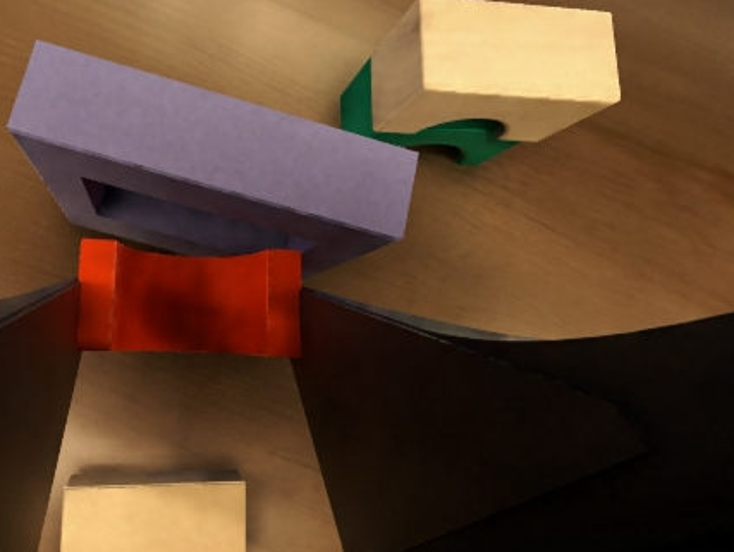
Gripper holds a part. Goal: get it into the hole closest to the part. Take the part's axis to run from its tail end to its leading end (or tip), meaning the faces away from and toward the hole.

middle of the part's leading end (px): [189, 253]
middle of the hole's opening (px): [195, 227]
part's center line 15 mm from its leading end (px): [187, 303]
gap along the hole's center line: 7.6 mm
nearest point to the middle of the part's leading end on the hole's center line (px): [189, 251]
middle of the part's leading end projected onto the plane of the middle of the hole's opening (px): [195, 229]
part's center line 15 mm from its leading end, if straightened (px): [176, 301]
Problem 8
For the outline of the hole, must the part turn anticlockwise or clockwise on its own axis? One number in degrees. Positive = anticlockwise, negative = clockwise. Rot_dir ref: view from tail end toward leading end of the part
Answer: 0
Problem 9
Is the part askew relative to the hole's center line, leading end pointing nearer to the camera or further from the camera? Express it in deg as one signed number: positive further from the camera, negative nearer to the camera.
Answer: -1
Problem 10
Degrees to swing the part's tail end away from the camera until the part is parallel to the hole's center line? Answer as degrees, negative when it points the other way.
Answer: -1
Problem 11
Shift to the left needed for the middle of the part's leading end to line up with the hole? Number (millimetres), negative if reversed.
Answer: 0.3
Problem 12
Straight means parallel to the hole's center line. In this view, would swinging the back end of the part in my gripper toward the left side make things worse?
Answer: No
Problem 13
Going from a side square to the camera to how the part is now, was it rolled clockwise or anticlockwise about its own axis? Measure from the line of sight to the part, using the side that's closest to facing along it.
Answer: clockwise
